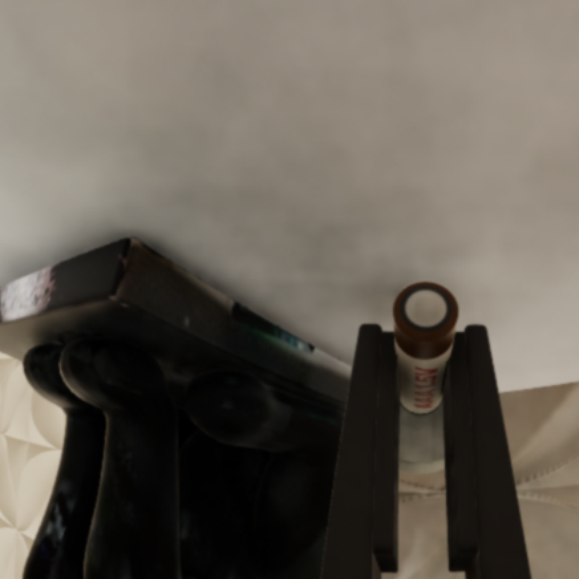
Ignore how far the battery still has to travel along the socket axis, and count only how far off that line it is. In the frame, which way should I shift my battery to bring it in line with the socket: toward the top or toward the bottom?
top
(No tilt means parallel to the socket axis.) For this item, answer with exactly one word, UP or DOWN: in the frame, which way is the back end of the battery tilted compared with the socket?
UP
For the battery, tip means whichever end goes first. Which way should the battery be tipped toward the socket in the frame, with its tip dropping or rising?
rising
